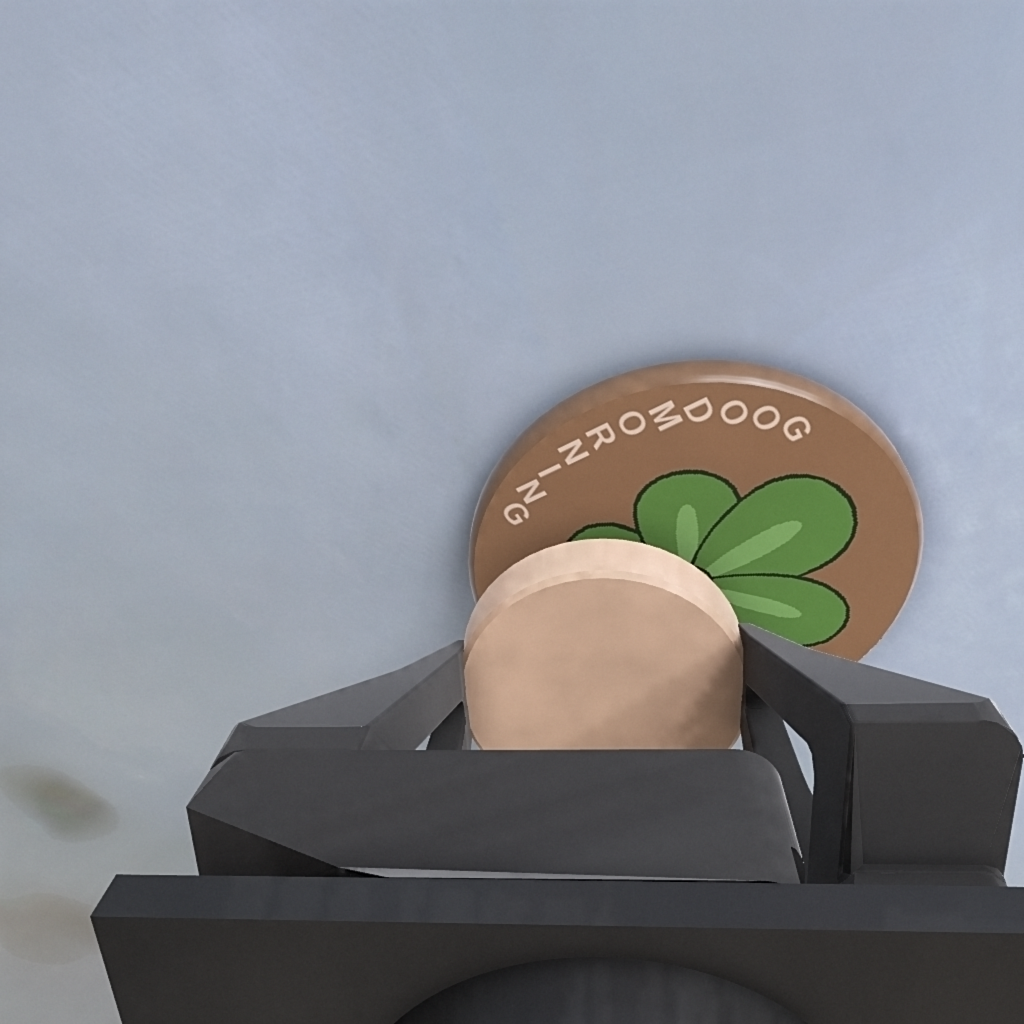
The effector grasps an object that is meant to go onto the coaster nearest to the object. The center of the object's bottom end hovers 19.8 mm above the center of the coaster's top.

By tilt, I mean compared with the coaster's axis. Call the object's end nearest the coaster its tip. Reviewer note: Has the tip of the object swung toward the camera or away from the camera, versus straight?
The tip has swung 8.0° away from the camera.
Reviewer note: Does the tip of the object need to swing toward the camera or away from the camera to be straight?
The tip needs to swing 8.0° toward the camera.
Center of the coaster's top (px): (691, 575)
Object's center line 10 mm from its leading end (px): (602, 685)
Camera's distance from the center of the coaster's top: 21.8 cm
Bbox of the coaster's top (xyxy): [471, 378, 921, 727]
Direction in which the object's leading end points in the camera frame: [0.07, -0.47, 0.88]
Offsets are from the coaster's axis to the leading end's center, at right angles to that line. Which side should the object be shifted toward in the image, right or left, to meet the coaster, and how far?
Right, 20.5 mm
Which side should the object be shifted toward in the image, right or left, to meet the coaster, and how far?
Right, 20.5 mm
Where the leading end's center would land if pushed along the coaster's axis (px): (599, 592)
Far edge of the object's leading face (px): (616, 760)
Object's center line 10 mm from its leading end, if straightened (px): (603, 691)
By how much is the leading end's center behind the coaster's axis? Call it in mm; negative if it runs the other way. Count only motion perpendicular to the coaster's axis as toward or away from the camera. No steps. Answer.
2.4
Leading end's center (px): (602, 655)
